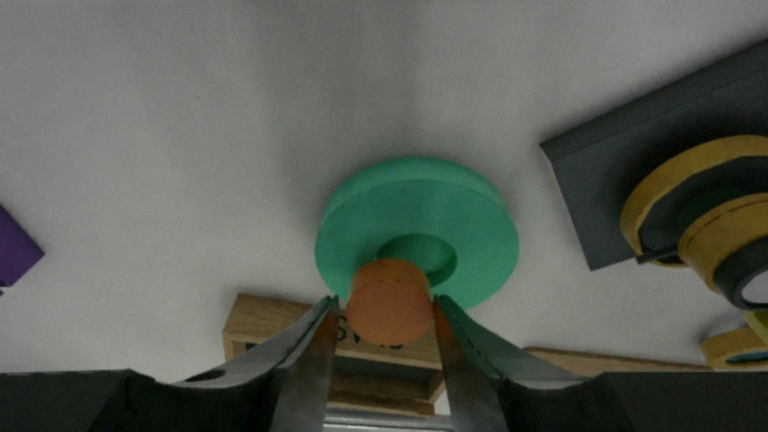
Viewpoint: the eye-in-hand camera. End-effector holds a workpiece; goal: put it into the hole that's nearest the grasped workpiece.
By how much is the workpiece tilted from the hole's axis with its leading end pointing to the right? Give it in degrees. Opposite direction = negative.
-1
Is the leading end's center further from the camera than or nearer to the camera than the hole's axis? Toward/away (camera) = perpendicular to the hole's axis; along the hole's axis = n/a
further
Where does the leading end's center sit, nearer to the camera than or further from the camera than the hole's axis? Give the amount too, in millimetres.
further, 8.4 mm
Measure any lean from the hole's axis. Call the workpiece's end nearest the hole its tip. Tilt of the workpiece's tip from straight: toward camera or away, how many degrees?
Away, 11°
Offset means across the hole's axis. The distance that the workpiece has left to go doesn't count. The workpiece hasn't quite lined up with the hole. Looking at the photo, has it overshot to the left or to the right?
It has overshot to the left.
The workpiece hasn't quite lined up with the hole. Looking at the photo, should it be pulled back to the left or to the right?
It should be pulled back to the right.
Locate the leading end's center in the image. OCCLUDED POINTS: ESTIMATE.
x=389, y=290
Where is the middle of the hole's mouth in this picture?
x=415, y=263
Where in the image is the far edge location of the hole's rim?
x=415, y=289
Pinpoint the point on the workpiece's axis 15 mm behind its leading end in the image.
x=389, y=315
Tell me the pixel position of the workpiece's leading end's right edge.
x=430, y=289
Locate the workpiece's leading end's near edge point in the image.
x=388, y=257
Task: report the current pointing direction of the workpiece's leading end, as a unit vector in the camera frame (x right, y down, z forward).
[0.01, -0.48, 0.88]
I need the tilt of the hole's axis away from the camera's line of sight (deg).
48°
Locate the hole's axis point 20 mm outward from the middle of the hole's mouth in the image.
x=417, y=300
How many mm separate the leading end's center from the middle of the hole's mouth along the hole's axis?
8.3 mm
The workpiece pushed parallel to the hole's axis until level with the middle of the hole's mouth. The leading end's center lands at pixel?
x=390, y=276
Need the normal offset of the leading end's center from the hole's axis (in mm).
14.4 mm
